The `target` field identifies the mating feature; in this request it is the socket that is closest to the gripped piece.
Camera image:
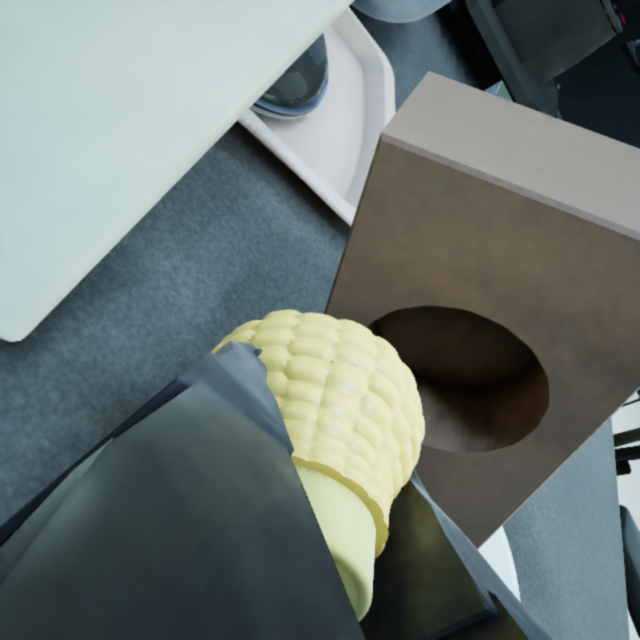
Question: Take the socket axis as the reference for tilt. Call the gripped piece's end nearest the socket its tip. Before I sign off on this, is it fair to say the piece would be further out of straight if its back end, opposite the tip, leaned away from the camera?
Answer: No
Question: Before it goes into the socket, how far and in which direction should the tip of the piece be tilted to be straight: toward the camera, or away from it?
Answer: 7.3° toward the camera
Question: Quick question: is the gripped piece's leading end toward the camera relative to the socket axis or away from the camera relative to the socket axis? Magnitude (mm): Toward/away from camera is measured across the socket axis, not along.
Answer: Toward, 6 mm
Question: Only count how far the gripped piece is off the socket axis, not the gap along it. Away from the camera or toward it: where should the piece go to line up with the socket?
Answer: Away from it
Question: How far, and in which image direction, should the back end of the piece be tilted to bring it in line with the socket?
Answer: 11.5° to the left
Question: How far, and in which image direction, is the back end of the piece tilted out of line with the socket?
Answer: 11.5° to the right
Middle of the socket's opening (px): (443, 385)
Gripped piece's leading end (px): (311, 396)
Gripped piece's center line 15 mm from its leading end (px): (297, 460)
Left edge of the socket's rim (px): (351, 349)
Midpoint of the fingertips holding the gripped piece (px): (316, 417)
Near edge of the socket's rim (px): (479, 314)
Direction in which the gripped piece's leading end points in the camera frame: [0.14, -0.56, 0.82]
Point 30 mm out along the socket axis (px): (409, 506)
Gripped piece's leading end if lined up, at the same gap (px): (421, 464)
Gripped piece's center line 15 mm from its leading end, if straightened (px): (277, 461)
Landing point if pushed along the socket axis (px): (347, 325)
